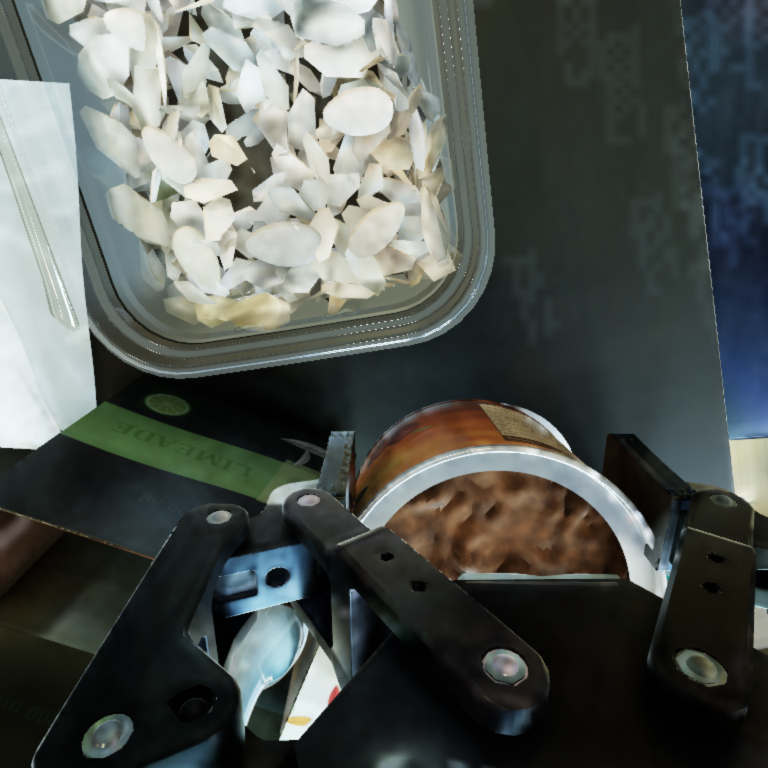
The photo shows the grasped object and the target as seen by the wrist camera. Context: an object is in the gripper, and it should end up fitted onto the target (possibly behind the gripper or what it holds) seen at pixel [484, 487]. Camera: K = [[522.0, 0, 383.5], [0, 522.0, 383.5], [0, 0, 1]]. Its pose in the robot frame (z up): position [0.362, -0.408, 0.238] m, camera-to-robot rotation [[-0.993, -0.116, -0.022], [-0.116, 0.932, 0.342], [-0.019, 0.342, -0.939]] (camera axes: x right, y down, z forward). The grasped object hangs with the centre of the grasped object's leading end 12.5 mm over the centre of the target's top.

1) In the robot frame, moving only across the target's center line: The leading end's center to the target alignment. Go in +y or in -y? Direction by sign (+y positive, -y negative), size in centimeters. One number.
-0.35
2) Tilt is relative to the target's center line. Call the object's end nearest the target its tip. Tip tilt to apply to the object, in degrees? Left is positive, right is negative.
-3°
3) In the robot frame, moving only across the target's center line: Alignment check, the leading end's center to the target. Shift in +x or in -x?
-x
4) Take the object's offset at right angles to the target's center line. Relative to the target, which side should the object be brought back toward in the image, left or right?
Right
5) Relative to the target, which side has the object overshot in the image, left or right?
Left
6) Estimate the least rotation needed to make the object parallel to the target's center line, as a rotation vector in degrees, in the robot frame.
[-10, -1, 0]
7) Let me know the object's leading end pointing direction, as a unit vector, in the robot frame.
[-0.02, 0.18, -0.98]
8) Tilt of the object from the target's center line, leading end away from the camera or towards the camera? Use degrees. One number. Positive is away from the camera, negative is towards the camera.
10
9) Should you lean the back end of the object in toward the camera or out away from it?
away
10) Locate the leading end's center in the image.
[465, 510]
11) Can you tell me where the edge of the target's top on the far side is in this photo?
[503, 560]
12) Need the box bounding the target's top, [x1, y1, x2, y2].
[393, 403, 577, 562]
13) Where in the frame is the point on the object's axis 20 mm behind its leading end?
[473, 535]
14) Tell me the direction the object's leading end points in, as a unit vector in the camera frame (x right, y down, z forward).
[0.02, -0.17, 0.98]
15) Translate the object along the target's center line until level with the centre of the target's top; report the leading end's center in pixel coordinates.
[461, 492]
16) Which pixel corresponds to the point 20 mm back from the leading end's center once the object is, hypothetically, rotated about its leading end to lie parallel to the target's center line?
[473, 544]
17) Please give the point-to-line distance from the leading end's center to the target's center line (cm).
0.92
